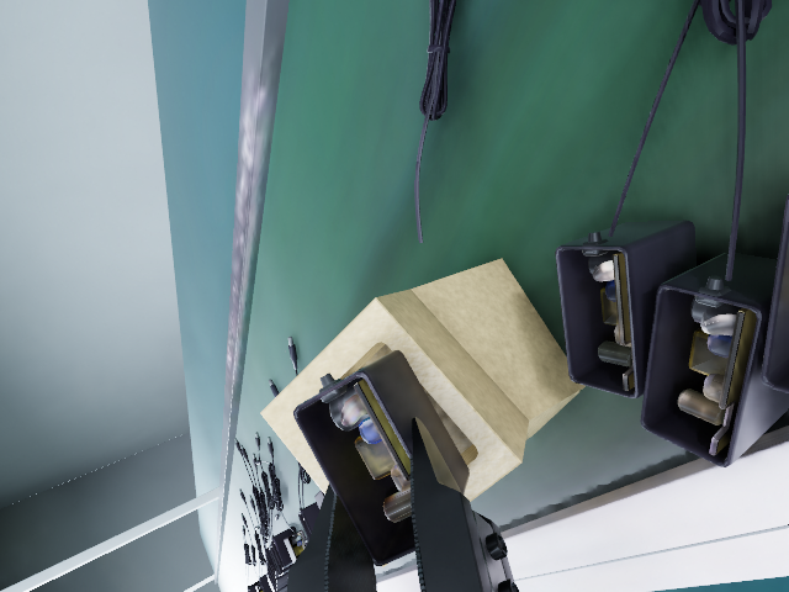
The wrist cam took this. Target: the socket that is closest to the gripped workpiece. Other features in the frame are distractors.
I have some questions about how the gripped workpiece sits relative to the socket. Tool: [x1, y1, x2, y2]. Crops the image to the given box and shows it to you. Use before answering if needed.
[240, 210, 580, 550]
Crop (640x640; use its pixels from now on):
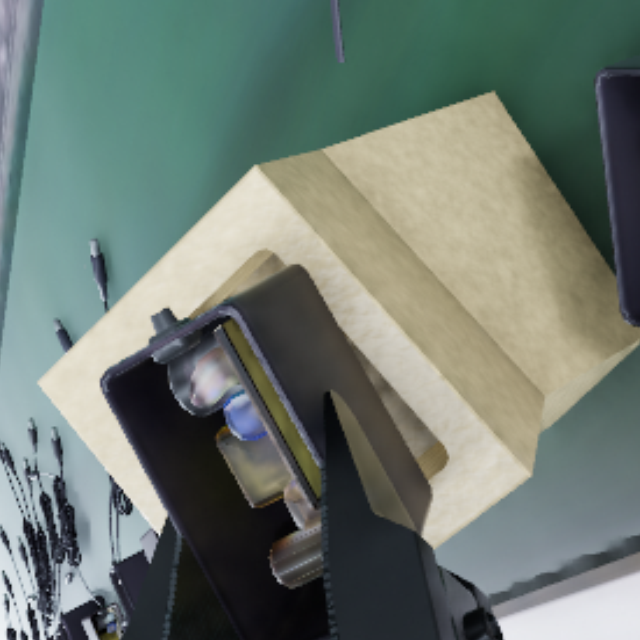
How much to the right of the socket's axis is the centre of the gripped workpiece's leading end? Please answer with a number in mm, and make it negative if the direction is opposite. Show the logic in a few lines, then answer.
Leading end at (310, 406), socket at (305, 394)
Gap along the axis ≈ 1.3 mm
Pushed straight in, it lands at (312, 404)
Its miss has a component of 7.4 px to the right
Scale that way ≈ 5.13 px/mm
Offset = 7.4 / 5.13 = 1.4 mm
=> 1.4
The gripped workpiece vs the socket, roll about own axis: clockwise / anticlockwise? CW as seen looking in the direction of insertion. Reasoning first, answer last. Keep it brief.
Across its leading end, its midline runs from (245, 290) to (377, 526)
Matched to the socket, that would run from (224, 305) to (400, 511)
So it's rolled about 12° clockwise
=> Clockwise
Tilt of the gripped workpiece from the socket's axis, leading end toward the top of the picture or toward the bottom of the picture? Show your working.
Leading end at (310, 406)
30 mm back along its center line: (263, 464)
If it were straight, that would be at (253, 471)
The difference has a component of 7.8 px toward the top of the picture
At about 6.22 px/mm, that's 7.8 / 6.22 = 1.3 mm
Its back end leans asin(1.3 / 30) = 2° that way, so its leading end points toward the bottom of the picture
=> Down
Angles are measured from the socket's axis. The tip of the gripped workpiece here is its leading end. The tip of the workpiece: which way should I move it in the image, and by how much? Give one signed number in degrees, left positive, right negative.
-3°
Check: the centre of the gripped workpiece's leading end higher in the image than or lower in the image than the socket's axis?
Lower
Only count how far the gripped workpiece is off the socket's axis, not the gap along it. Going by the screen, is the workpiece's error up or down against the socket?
The error is down on the screen.
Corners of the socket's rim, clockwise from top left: (168, 335), (266, 242), (455, 459), (344, 546)
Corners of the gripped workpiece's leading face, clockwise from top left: (189, 322), (302, 257), (439, 496), (318, 554)
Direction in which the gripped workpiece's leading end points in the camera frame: [0.27, -0.04, 0.96]
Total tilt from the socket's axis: 4°
